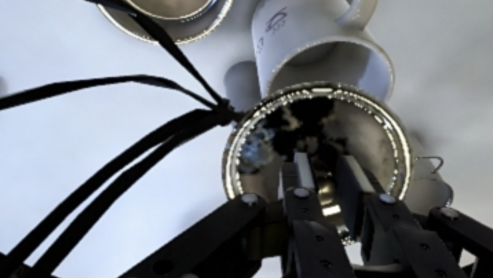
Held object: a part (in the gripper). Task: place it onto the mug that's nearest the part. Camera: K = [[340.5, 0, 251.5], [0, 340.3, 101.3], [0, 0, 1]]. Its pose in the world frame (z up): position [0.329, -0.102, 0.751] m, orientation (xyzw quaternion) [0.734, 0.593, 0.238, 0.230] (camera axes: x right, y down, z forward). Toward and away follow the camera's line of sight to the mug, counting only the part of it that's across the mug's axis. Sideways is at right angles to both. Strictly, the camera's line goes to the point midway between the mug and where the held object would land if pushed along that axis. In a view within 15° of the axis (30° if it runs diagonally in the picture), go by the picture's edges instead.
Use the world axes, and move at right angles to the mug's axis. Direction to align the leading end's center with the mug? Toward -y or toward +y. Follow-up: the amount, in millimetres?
+y, 19.8 mm
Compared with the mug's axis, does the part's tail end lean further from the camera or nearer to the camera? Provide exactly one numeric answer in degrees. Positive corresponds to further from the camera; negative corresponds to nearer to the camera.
-20.6
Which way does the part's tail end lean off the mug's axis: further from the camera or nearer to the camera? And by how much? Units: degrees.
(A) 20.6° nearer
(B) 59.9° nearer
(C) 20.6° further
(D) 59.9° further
A
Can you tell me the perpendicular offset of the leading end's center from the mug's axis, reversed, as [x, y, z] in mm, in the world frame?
[-7.2, 19.8, 0.0]
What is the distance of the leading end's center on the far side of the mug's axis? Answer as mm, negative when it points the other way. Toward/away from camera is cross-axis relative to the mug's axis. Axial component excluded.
3.6
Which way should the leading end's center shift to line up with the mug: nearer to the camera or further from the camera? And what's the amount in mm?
nearer, 3.6 mm
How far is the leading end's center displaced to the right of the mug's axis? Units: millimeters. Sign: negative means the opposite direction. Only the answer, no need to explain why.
-20.7
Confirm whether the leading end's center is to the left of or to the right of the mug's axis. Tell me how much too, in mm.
left, 20.7 mm
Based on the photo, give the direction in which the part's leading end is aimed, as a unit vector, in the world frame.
[0.35, 0.03, -0.94]
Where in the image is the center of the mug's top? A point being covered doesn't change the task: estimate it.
(328, 96)
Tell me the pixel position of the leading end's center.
(315, 171)
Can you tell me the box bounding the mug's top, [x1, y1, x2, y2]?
[263, 36, 395, 142]
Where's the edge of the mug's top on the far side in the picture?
(341, 139)
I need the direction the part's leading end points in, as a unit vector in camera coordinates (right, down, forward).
[0.03, -0.32, 0.95]
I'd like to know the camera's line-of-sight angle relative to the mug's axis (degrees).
41.0°
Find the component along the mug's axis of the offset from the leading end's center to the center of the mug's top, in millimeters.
49.0 mm
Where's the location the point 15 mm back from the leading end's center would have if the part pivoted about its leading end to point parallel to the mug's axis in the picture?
(322, 195)
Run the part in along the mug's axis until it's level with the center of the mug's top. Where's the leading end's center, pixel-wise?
(298, 110)
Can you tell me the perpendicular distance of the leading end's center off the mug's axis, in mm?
21.0 mm
